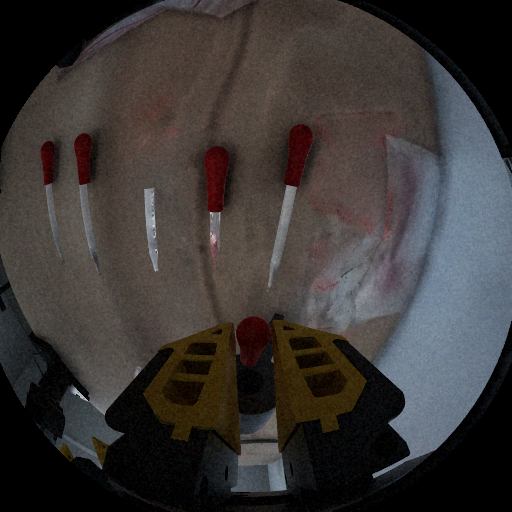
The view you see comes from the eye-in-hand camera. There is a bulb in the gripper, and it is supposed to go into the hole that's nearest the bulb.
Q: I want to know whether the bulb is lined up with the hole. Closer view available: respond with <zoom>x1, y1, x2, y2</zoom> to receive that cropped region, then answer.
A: <zoom>130, 250, 290, 410</zoom>
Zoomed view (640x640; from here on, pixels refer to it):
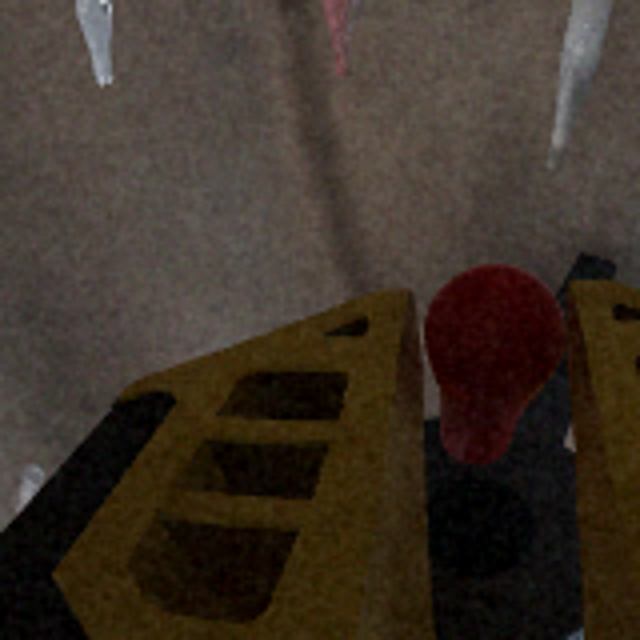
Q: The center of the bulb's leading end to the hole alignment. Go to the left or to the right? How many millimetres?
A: 3.4 mm right
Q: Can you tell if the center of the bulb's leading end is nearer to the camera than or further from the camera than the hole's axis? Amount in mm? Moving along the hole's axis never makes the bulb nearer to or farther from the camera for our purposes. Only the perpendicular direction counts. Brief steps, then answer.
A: Leading end at (475, 433), hole at (478, 525)
Gap along the axis ≈ 10.0 mm
Pushed straight in, it lands at (467, 470)
Its miss has a component of 51.2 px further from the camera
Scale that way ≈ 5.29 px/mm
Offset = 51.2 / 5.29 = 9.7 mm
Final answer: 9.7 mm further
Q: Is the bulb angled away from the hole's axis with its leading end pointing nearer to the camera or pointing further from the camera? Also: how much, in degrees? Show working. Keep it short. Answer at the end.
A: If it were straight, the bulb would be seen about 37° from end-on
It's seen about 20° from end-on
Its back end leans 37 - 20 = 17° nearer to the camera, so its leading end points further from the camera
Final answer: 17° further
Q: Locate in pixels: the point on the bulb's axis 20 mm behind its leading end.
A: (486, 380)
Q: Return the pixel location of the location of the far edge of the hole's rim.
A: (488, 479)
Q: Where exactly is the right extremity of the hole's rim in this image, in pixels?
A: (536, 536)
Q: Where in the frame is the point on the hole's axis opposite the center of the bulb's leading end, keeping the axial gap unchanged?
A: (487, 490)
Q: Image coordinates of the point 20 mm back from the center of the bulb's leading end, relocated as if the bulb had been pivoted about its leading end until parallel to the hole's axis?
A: (494, 343)
